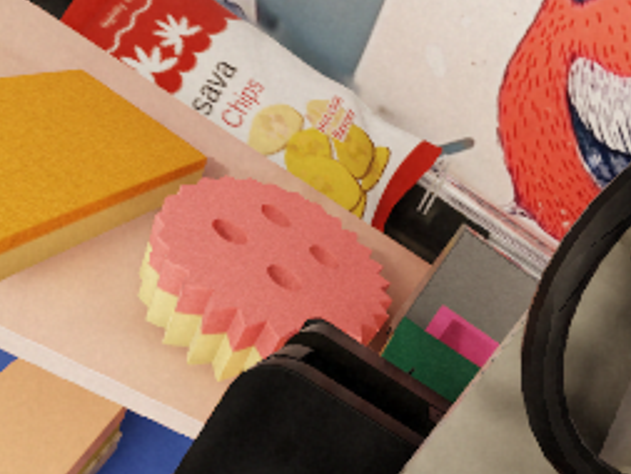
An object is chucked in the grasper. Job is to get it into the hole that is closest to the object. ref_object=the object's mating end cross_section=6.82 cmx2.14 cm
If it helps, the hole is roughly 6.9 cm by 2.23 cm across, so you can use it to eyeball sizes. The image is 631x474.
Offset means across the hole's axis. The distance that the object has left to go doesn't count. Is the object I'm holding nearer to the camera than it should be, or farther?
It's nearer than it should be.
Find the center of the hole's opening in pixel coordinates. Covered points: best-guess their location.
x=496, y=374
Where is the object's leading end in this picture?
x=450, y=370
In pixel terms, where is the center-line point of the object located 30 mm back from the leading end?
x=447, y=395
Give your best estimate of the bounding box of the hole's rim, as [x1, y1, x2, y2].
[427, 318, 564, 426]
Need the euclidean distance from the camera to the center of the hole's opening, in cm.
24.4 cm
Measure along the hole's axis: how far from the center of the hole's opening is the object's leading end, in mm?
Unclear at this size: roughly 0 to 11 mm. A closer look would settle it.
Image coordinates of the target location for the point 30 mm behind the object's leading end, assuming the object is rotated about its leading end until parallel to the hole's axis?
x=451, y=396
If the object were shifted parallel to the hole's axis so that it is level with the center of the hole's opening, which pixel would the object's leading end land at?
x=450, y=369
